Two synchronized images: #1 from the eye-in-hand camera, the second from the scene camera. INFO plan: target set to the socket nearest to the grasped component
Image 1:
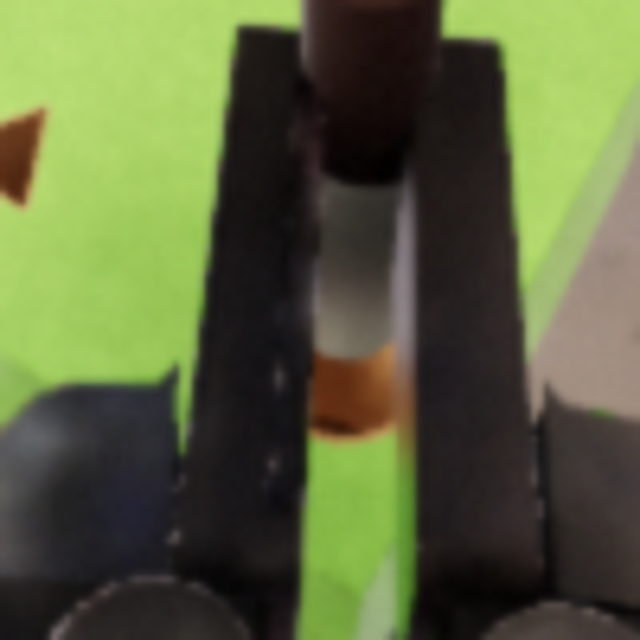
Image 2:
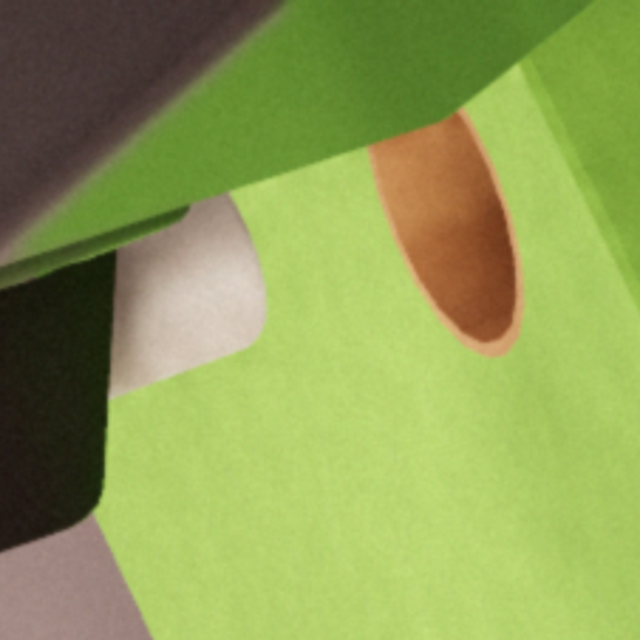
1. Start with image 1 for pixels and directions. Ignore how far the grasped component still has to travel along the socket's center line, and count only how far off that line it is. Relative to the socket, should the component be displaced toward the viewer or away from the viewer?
Away from the viewer
